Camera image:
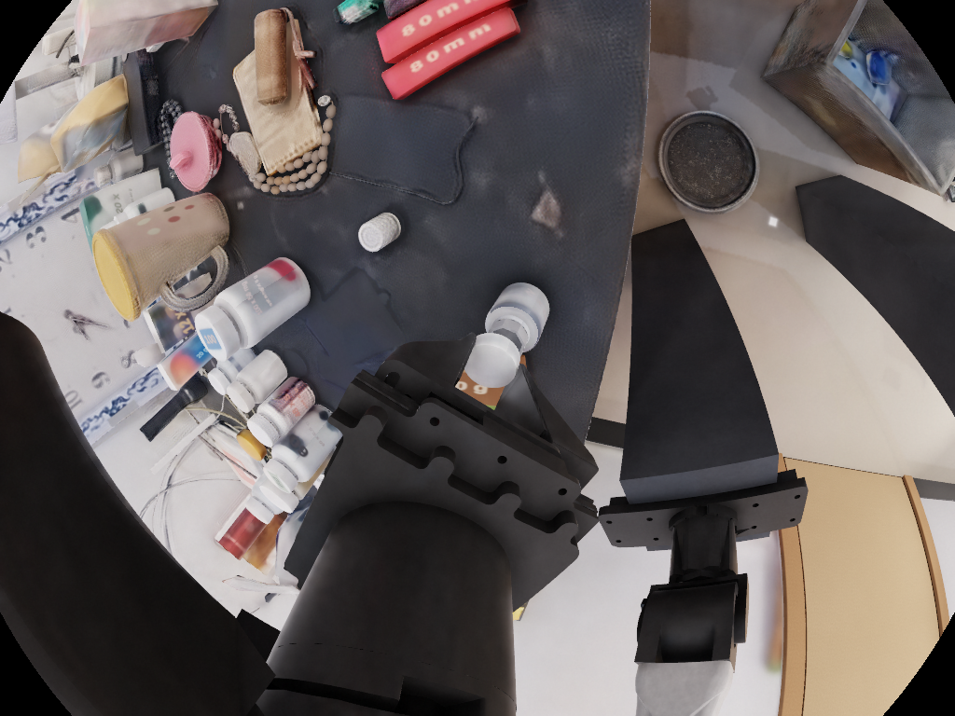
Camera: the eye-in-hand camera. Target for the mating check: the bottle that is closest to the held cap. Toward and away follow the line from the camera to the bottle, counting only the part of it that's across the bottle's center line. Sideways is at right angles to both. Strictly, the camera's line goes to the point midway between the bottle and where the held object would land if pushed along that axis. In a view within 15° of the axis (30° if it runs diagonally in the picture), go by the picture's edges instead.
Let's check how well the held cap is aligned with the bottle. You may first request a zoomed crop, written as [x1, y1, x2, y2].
[450, 290, 550, 390]
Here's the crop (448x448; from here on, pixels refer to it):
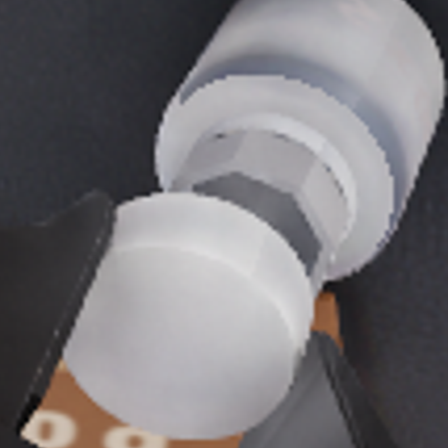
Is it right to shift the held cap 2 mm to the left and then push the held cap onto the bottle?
No. That move goes the wrong way. Swing the held cap's rear end 6° to the left, pivoting on its leading end. Move the held cap 2 mm to the right. Then push it straight on.
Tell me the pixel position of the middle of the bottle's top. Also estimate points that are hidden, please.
x=243, y=240
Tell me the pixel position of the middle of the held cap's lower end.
x=195, y=287
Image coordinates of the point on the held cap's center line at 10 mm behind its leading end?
x=175, y=342
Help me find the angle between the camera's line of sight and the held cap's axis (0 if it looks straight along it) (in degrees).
39°
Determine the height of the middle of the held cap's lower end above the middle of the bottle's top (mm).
12 mm
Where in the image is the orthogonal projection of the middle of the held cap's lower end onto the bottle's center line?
x=213, y=297
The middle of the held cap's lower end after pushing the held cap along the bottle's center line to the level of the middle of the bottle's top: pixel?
x=227, y=231
